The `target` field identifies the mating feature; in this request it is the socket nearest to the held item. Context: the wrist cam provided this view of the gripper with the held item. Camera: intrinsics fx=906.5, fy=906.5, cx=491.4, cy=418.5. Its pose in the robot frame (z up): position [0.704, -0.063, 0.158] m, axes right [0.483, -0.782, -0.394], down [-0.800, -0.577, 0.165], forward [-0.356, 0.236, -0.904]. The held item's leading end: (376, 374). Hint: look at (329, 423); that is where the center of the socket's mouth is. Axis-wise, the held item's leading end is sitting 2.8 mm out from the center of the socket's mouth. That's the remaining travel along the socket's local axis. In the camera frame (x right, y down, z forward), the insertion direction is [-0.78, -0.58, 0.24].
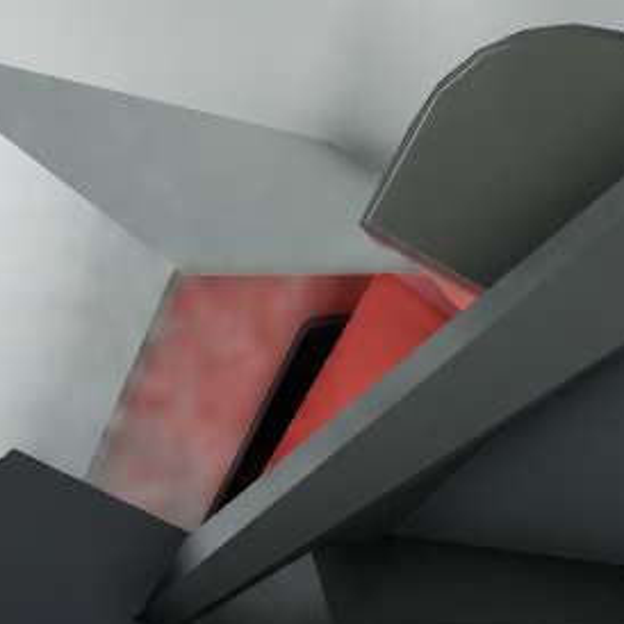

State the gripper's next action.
Roll the held item 2° anticlockwise, as seen from its tail end. Shift the held item 0.0098 m toward the bottom of the picture and 0.0045 m away from the viewer. Then guide it straight in.
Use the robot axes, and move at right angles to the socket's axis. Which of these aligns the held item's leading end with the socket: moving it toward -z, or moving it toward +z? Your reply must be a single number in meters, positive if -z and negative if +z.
-0.0002
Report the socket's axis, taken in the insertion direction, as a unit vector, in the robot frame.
[0.00, 1.00, 0.00]
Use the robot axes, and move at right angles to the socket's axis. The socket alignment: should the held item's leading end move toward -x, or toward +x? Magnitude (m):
0.0107 m -x
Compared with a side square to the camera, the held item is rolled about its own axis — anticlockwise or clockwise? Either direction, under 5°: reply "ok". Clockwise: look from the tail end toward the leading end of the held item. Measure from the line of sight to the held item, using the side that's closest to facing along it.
Anticlockwise
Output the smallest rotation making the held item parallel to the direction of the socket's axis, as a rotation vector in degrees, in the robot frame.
[-1, 0, 1]
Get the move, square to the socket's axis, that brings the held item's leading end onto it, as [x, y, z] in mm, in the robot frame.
[-10.7, 0.0, 0.2]
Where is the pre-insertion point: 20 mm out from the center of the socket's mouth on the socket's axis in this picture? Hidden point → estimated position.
(433, 504)
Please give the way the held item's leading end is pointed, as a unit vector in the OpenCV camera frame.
[-0.78, -0.59, 0.21]
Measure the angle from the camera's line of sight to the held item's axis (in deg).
71
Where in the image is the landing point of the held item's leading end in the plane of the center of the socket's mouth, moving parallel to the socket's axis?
(361, 363)
